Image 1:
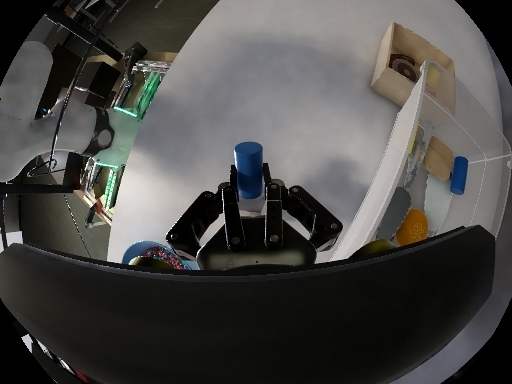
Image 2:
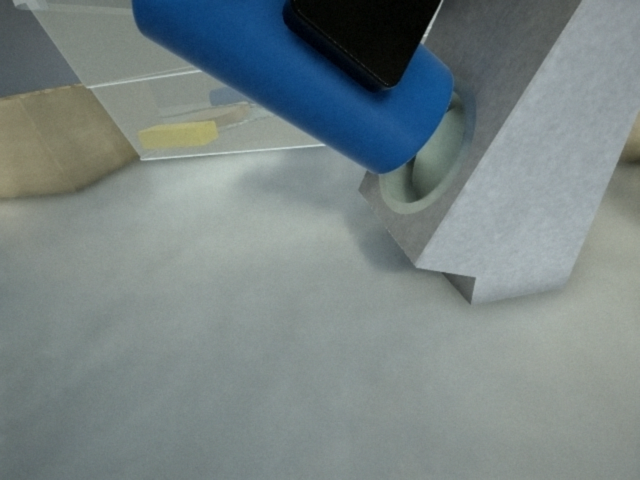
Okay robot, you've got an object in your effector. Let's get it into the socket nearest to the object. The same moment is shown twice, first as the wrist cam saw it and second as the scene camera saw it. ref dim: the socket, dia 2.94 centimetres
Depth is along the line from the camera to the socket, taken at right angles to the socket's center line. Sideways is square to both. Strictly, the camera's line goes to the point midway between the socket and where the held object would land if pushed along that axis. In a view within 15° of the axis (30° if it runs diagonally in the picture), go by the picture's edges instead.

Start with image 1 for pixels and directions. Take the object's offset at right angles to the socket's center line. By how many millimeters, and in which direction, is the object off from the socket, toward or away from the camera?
4 mm toward the camera
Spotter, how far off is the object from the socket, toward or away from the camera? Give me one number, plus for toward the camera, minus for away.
+4 mm
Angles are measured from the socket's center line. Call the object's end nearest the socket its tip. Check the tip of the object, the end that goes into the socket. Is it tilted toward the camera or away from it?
Away from it
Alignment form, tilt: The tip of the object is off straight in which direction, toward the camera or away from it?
The tip is off straight by 13° away from the camera.
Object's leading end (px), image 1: [250, 191]
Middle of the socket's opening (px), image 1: [250, 193]
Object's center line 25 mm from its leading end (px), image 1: [249, 174]
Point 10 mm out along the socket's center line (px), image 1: [250, 186]
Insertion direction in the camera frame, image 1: [0.05, 0.88, 0.47]
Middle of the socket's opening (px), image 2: [417, 147]
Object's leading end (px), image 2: [405, 123]
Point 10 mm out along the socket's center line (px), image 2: [386, 136]
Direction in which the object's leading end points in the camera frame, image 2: [0.84, 0.37, 0.40]
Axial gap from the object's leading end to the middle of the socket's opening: 6 mm
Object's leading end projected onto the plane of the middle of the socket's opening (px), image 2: [423, 130]
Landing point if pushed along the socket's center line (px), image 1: [251, 195]
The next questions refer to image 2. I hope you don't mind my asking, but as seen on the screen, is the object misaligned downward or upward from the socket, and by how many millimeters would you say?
Upward, 4 mm
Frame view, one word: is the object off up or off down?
up
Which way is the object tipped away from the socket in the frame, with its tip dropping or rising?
dropping
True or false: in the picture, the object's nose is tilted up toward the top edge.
False
